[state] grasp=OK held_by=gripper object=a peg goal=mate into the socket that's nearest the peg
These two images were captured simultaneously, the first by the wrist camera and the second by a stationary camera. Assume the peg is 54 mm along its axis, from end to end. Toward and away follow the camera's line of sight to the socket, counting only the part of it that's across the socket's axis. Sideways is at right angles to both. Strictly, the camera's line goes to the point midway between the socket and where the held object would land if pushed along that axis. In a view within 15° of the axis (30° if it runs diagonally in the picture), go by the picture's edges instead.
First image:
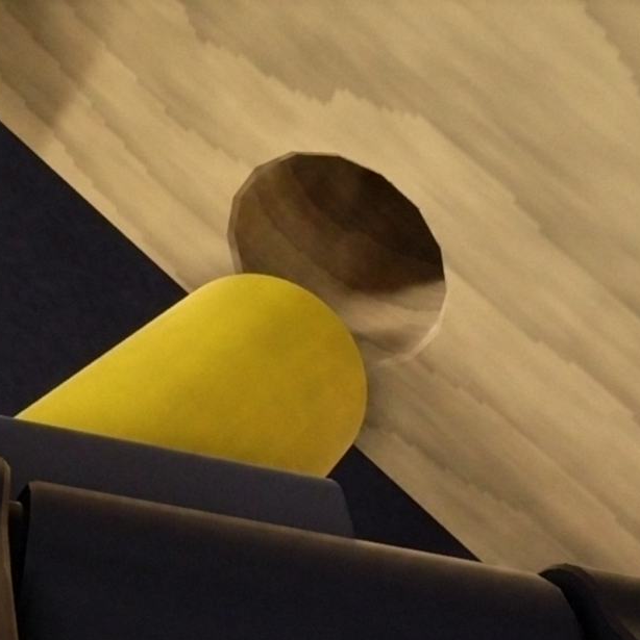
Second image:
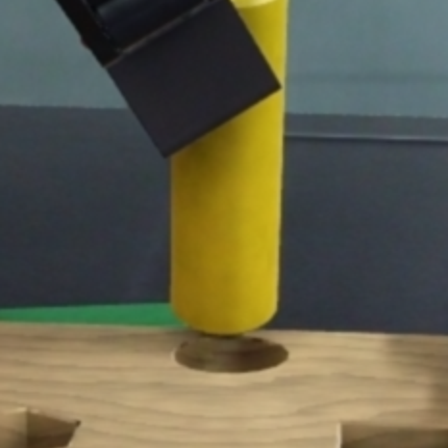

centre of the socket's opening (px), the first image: (334, 264)
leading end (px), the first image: (265, 376)
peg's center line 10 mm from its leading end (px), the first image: (210, 426)
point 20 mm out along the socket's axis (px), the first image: (182, 424)
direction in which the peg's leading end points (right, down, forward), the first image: [0.38, -0.33, 0.86]
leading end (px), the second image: (223, 308)
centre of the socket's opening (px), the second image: (229, 354)
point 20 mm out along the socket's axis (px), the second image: (230, 220)
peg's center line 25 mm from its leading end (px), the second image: (226, 162)
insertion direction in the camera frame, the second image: [-0.02, 0.95, 0.30]
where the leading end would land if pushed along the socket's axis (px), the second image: (223, 335)
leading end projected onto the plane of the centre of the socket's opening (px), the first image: (293, 345)

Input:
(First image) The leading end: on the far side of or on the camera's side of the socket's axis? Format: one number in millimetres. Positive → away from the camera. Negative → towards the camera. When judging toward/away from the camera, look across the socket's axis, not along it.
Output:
+8.5

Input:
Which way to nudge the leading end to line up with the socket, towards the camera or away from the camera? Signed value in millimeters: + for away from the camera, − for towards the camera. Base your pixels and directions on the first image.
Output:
-8.5

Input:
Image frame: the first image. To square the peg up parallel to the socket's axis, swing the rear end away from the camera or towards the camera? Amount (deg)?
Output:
away, 17°

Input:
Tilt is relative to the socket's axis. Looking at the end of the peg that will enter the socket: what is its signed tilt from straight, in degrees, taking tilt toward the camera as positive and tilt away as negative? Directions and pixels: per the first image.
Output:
-17°

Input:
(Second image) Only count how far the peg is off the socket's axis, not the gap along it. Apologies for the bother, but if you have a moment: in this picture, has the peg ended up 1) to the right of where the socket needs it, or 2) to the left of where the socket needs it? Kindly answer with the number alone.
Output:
2
